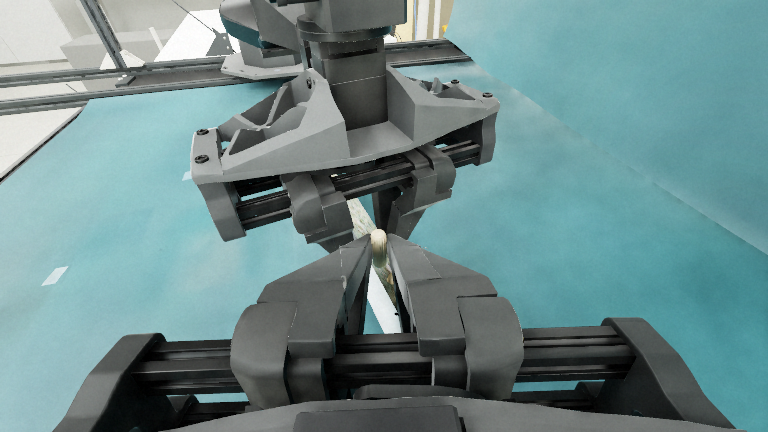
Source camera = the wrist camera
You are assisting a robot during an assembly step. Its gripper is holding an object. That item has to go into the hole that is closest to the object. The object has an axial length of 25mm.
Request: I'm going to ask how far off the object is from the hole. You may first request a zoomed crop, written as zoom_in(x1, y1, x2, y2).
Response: zoom_in(340, 210, 440, 310)
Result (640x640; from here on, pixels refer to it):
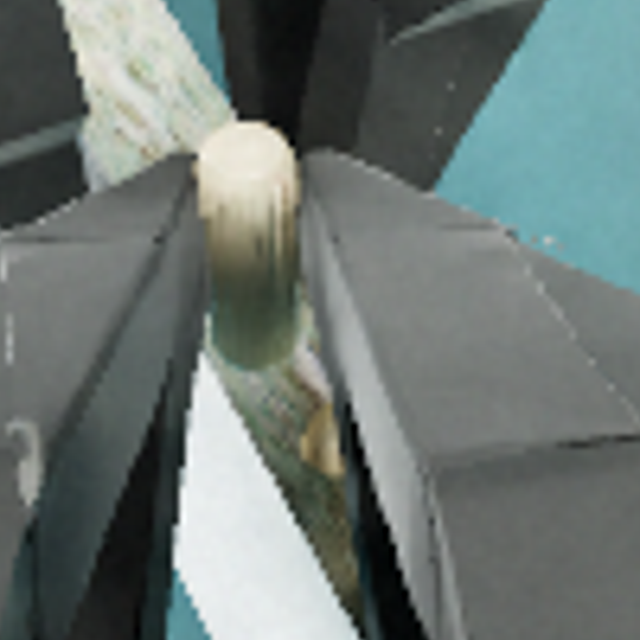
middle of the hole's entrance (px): [345, 437]
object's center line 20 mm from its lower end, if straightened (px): [248, 185]

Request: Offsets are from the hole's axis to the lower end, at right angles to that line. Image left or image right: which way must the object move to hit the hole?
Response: Image right

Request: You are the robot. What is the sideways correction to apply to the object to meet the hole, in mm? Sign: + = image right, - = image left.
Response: +8 mm
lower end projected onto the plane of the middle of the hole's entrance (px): [259, 417]
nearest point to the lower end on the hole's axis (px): [345, 366]
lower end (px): [255, 347]
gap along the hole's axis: 10 mm
